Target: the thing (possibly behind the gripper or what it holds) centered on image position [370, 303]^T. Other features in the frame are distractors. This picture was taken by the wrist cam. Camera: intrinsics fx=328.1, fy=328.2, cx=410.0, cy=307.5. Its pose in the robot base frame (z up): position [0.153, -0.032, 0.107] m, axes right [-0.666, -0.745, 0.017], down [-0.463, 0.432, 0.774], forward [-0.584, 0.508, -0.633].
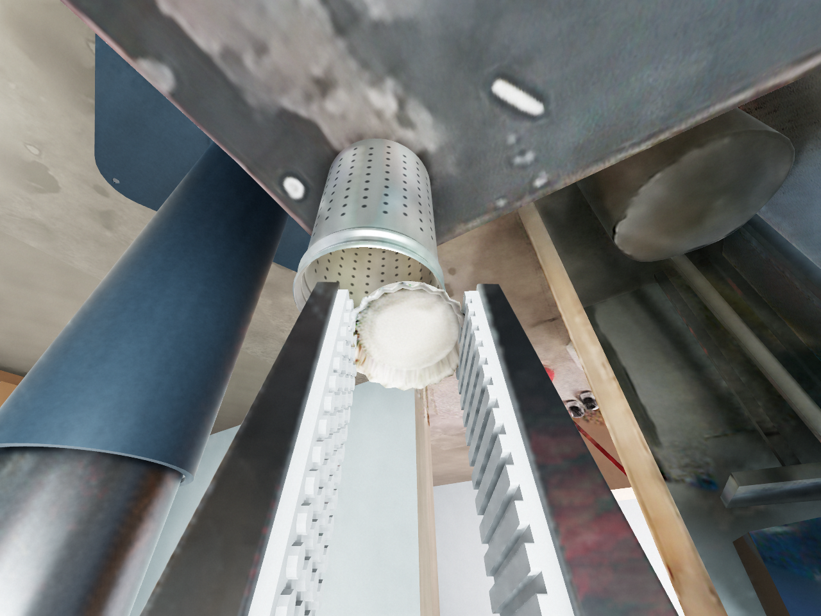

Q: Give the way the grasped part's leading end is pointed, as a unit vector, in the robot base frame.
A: [-0.25, 0.22, -0.94]
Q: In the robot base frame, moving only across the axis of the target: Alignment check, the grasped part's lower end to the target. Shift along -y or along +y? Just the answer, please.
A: +y
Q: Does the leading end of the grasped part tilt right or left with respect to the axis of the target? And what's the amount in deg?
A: 1.3 deg right
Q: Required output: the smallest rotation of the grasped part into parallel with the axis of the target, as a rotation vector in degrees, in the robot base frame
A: [-13, -15, 0]
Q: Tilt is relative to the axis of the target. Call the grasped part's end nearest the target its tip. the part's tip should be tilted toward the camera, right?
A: yes
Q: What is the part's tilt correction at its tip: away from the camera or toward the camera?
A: The tip needs 19.6° toward the camera.
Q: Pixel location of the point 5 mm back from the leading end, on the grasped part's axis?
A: (407, 339)
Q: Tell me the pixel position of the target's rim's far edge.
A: (372, 343)
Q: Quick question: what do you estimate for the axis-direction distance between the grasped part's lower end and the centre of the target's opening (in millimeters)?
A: 7.4
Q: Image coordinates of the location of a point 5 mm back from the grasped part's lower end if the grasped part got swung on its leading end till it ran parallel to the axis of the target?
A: (407, 345)
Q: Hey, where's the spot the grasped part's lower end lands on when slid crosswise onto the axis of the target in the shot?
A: (369, 327)
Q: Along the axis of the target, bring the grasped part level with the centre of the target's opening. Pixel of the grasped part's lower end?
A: (407, 303)
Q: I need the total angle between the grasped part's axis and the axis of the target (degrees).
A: 19.6
